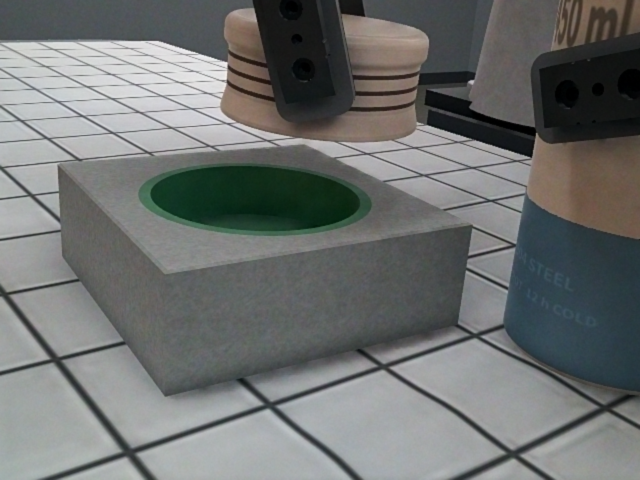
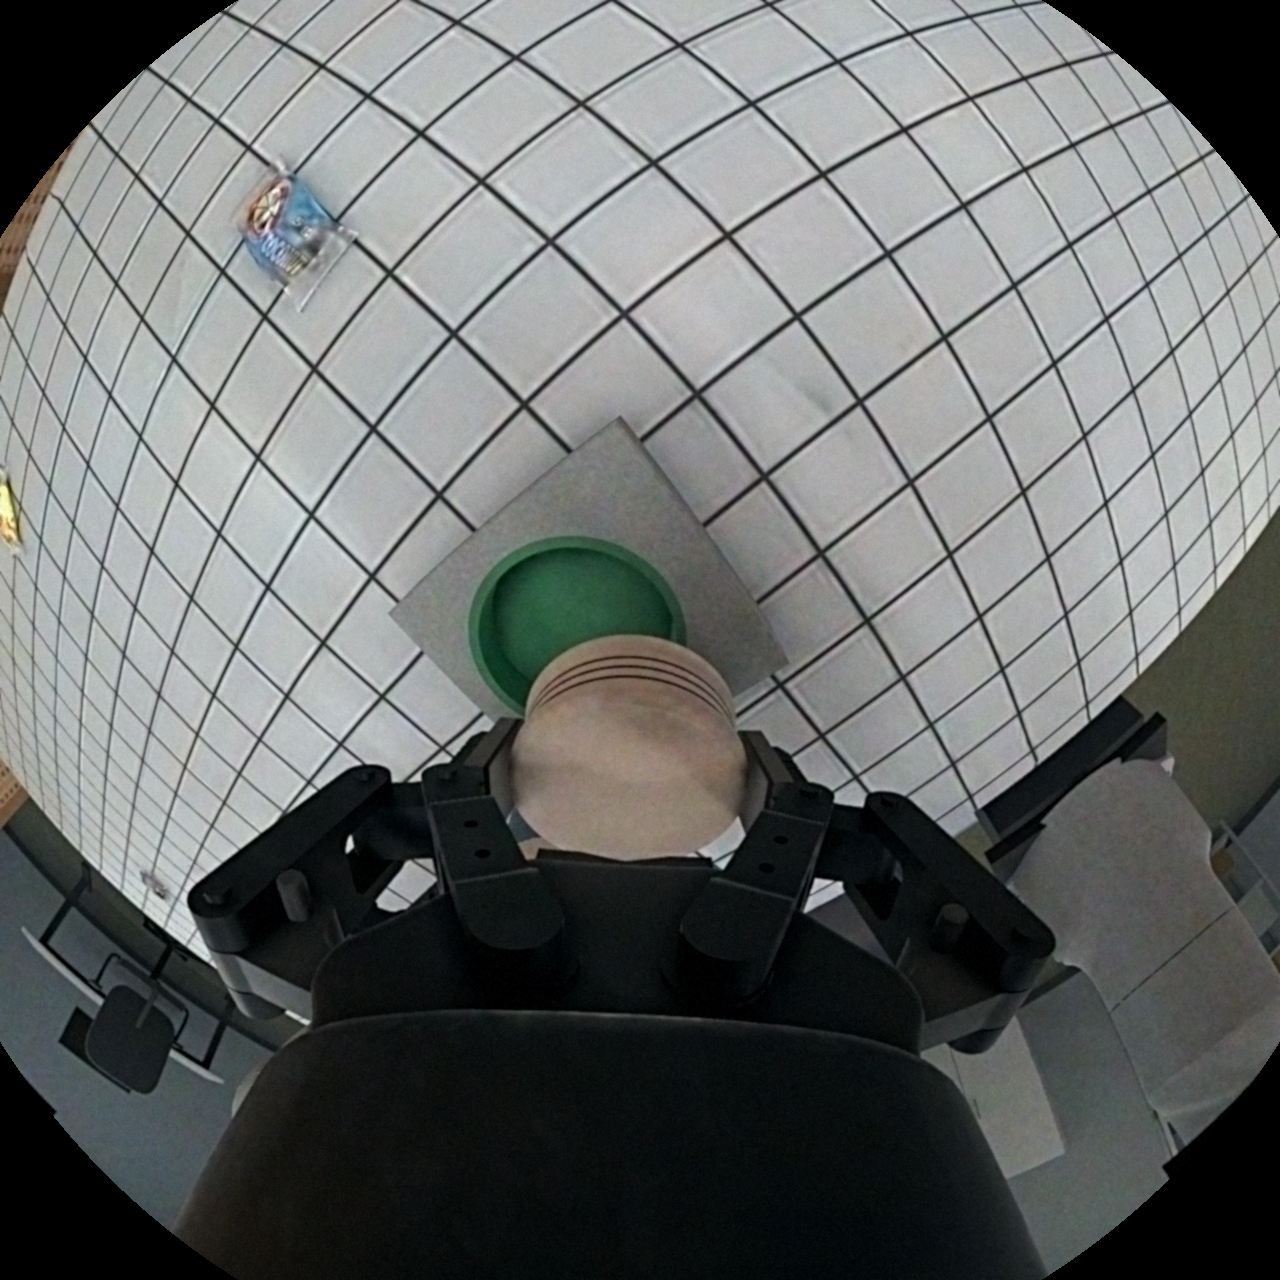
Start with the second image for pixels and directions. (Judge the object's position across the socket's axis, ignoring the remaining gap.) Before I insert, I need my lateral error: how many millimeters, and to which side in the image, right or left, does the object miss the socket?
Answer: 20.7 mm, right
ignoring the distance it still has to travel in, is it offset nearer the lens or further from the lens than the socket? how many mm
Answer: further from the lens, 13.9 mm
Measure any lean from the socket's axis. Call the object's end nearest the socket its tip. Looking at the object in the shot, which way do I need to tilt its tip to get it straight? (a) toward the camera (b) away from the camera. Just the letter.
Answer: b
